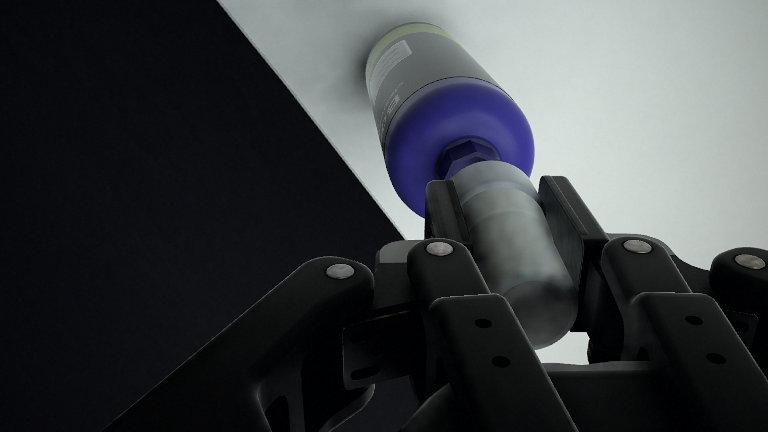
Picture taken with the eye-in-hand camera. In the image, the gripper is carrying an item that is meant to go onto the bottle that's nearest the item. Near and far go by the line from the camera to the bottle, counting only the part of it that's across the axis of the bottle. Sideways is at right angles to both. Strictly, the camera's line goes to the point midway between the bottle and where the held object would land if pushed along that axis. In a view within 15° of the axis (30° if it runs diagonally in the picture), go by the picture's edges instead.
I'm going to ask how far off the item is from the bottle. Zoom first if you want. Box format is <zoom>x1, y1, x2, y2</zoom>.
<zoom>300, 40, 580, 320</zoom>
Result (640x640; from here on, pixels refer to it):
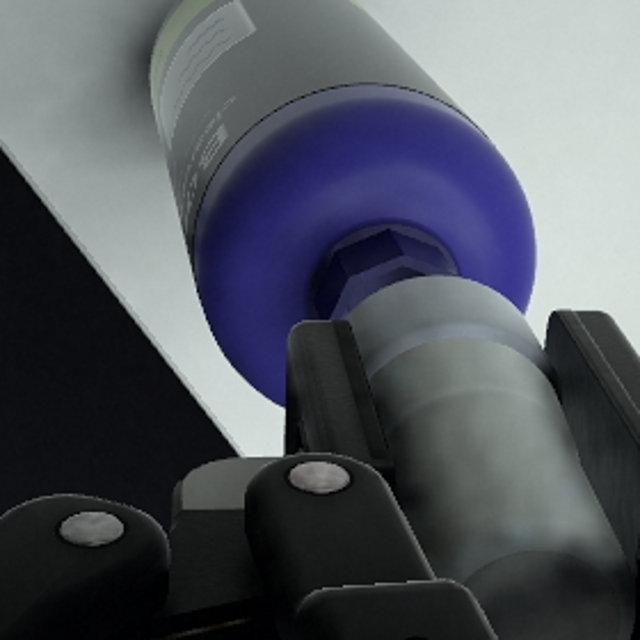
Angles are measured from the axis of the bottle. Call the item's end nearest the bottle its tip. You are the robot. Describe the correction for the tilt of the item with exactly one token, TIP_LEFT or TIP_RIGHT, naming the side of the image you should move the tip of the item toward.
TIP_LEFT
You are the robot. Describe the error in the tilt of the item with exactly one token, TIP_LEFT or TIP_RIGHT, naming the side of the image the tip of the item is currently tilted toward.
TIP_RIGHT
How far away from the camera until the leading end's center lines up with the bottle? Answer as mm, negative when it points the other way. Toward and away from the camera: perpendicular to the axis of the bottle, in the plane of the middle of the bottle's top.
+6.2
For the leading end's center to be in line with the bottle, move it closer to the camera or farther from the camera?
farther
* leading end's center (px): (428, 377)
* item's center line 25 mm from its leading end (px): (470, 481)
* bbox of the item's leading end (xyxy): [318, 273, 539, 475]
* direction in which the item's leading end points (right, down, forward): [-0.03, -0.42, 0.91]
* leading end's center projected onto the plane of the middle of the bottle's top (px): (379, 287)
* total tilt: 3 degrees
